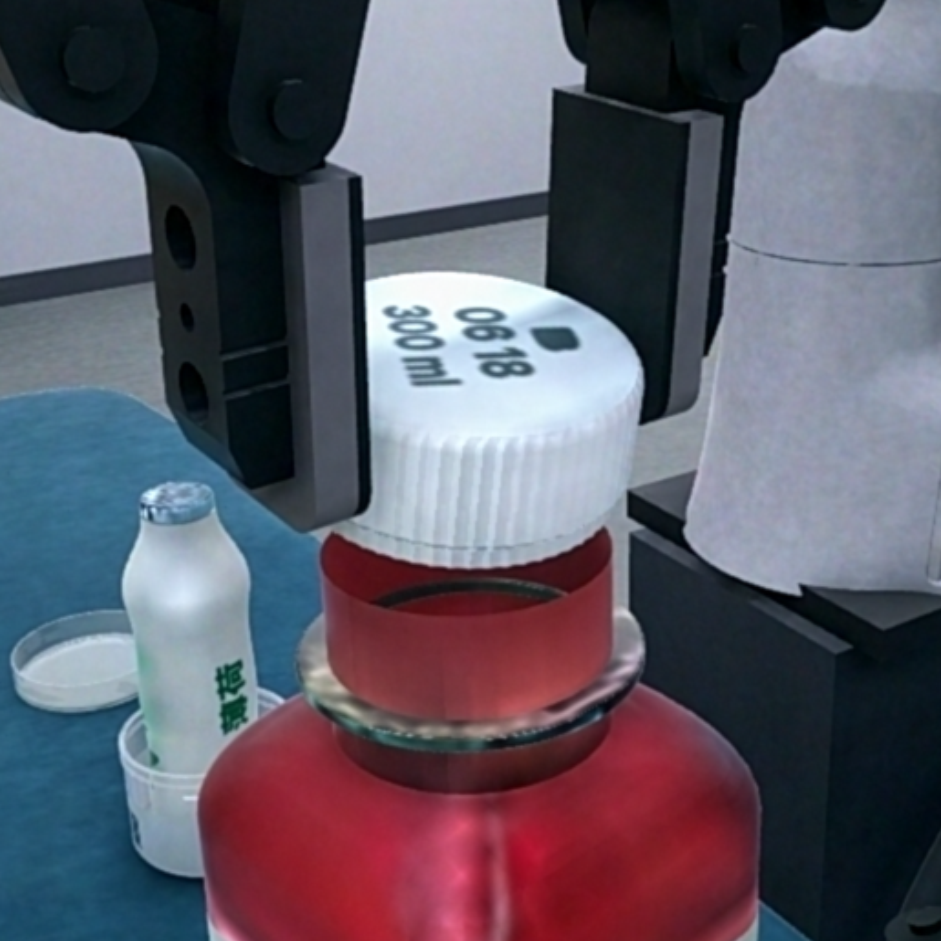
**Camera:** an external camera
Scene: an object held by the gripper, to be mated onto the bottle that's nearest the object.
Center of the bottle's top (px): [470, 642]
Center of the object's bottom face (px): [455, 472]
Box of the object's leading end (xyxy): [289, 391, 618, 571]
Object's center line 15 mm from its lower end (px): [466, 361]
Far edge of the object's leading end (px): [455, 392]
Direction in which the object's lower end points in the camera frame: [-0.10, 0.86, 0.50]
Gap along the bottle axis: 22 mm
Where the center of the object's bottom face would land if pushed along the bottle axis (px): [462, 635]
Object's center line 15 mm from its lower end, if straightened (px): [450, 352]

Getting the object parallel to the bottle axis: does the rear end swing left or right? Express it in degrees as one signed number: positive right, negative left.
-7

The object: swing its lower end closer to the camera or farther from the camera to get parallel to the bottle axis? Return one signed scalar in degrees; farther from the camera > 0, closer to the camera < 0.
-10

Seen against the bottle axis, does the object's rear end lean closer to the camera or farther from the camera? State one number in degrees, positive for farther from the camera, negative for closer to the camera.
-10

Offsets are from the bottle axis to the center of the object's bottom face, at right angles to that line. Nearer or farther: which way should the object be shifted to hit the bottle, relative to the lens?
Nearer

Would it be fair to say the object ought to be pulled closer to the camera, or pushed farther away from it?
pulled
